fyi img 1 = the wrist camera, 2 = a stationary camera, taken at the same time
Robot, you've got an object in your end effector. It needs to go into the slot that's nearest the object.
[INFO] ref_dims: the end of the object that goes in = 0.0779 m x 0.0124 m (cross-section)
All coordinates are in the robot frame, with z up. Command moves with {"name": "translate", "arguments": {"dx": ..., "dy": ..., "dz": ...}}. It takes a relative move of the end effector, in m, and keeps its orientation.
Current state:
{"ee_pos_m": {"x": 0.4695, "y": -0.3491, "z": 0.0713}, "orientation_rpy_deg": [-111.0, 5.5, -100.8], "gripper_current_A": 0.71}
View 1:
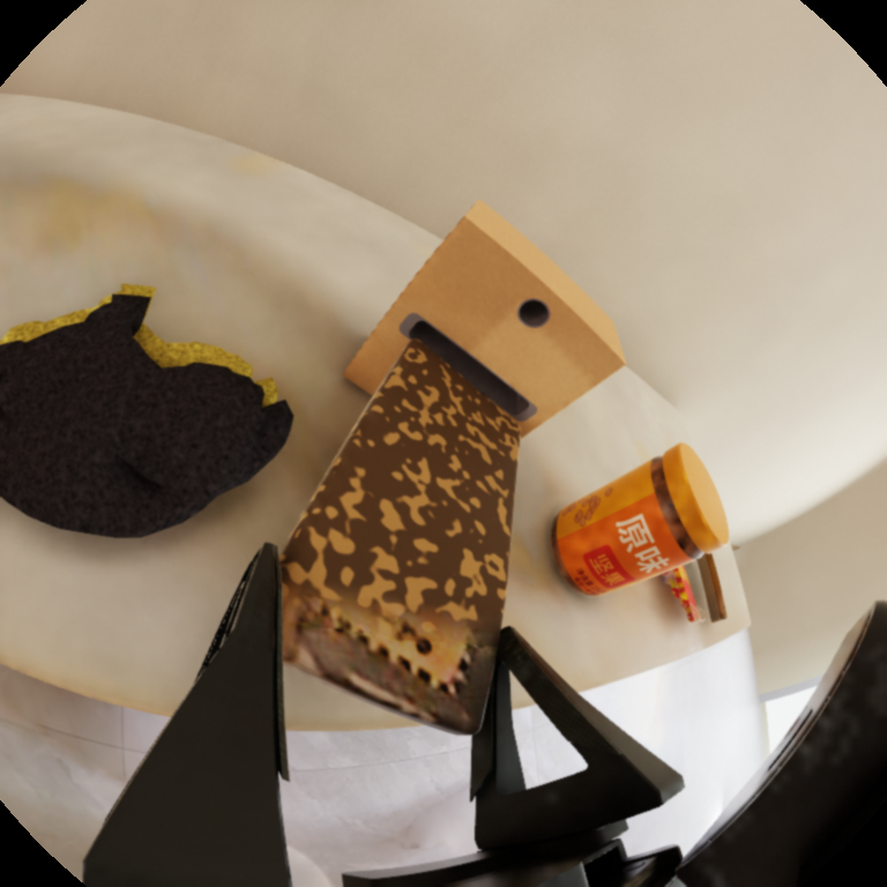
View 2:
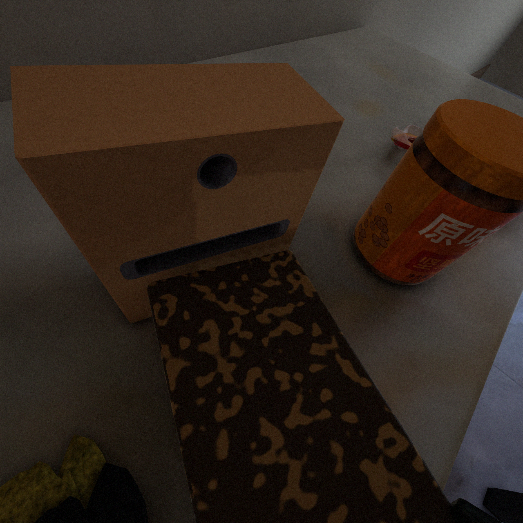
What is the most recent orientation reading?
[-111.0, 5.5, -100.8]
